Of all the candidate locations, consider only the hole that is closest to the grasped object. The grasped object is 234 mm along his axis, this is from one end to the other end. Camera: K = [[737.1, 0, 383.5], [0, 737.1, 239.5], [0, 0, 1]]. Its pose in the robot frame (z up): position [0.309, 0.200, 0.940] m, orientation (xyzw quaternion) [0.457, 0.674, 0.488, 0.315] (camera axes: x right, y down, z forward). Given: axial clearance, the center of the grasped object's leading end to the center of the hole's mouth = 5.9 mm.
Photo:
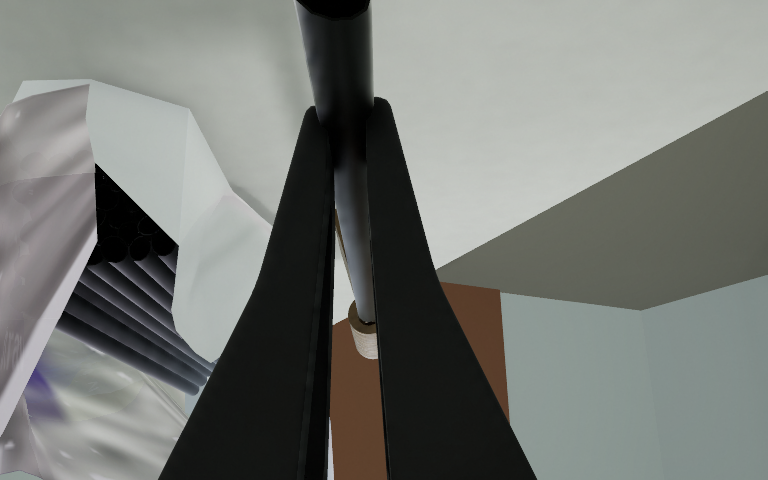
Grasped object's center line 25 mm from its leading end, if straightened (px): (365, 296)
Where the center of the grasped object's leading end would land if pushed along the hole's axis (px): (368, 314)
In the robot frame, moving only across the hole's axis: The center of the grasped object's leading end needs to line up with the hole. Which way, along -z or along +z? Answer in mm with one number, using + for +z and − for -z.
-0.5
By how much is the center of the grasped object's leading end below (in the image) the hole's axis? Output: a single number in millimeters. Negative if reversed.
0.5
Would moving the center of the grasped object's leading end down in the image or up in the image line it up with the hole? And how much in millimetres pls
0.5 mm up
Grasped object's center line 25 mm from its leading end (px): (367, 301)
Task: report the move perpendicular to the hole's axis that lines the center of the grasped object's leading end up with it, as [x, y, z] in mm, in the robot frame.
[0.0, 0.0, -0.5]
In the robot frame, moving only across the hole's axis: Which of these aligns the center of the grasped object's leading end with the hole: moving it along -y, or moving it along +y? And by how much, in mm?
0.0 mm
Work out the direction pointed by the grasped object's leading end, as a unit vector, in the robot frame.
[0.92, 0.38, -0.08]
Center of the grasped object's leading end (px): (368, 311)
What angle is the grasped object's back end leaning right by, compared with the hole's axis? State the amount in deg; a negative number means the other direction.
1.1
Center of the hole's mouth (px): (368, 313)
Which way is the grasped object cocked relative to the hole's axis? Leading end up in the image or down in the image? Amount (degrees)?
4.7° up
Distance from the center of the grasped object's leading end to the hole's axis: 0.5 mm
